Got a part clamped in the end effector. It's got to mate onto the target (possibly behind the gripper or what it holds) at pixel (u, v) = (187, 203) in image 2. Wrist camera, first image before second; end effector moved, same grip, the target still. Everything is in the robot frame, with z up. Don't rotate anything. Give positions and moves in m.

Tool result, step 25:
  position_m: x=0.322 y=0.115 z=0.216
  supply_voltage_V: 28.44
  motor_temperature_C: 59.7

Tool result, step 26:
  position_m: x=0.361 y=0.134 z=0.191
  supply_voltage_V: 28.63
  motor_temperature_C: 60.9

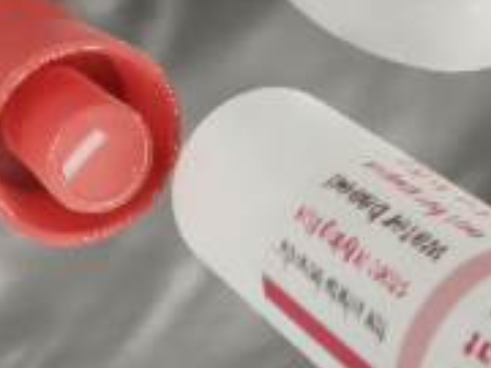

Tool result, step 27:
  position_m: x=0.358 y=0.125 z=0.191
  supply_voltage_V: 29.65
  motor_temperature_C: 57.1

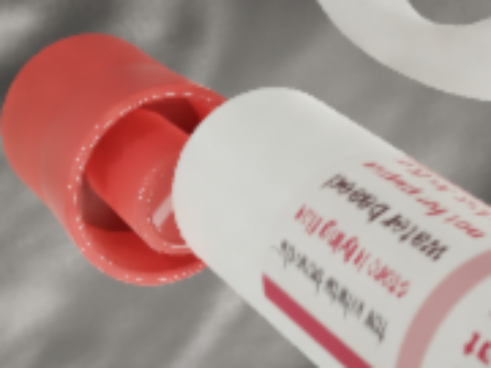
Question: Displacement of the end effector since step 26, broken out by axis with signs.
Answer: x=-0.003 y=-0.009 z=0.000
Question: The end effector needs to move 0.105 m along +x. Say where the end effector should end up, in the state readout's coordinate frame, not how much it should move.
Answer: x=0.463 y=0.125 z=0.191
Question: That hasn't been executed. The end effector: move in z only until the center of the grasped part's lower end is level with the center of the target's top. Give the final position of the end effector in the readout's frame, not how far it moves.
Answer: x=0.358 y=0.125 z=0.189
